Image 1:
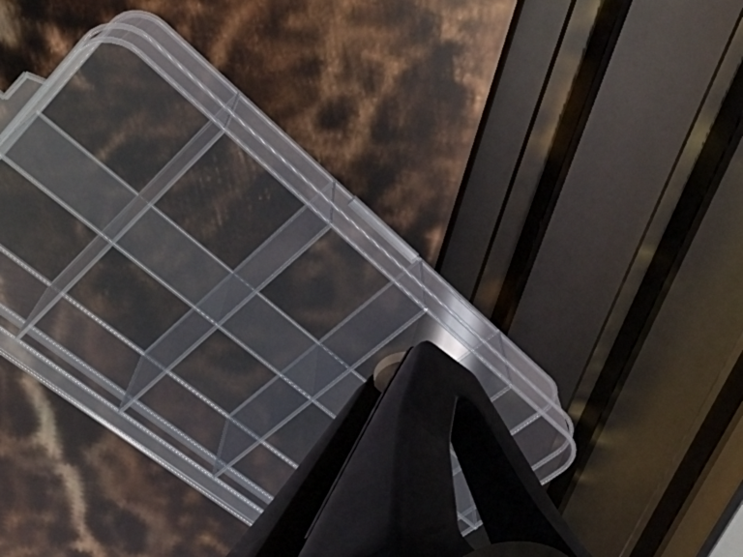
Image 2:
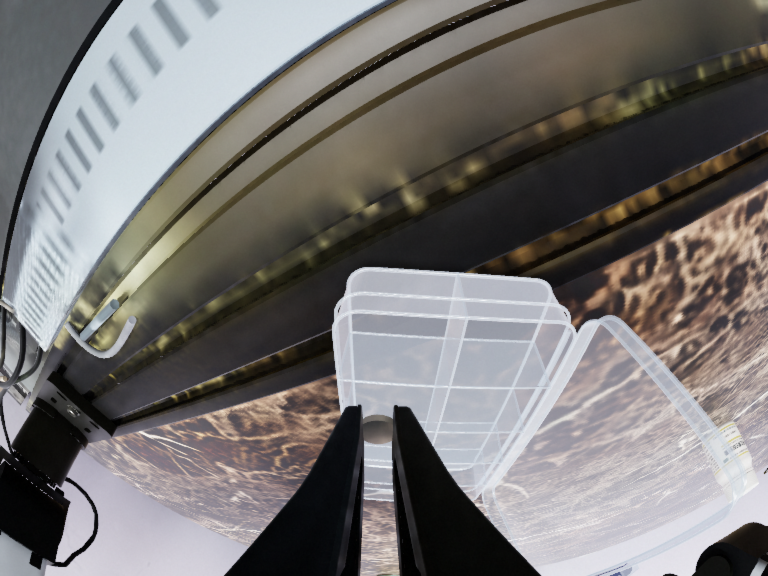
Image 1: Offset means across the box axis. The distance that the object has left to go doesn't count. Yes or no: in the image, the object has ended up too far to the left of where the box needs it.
No
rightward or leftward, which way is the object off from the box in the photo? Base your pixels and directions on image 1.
rightward
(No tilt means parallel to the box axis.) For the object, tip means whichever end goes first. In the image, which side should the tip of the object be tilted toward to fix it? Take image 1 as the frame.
Right
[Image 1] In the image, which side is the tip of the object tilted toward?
Left
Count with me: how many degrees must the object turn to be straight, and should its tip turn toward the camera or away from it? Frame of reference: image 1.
8 degrees, away from the camera.
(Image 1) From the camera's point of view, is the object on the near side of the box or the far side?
The far side.
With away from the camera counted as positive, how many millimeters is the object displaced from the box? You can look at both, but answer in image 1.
10 mm
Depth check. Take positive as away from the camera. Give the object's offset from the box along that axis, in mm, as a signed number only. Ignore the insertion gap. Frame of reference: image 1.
+10
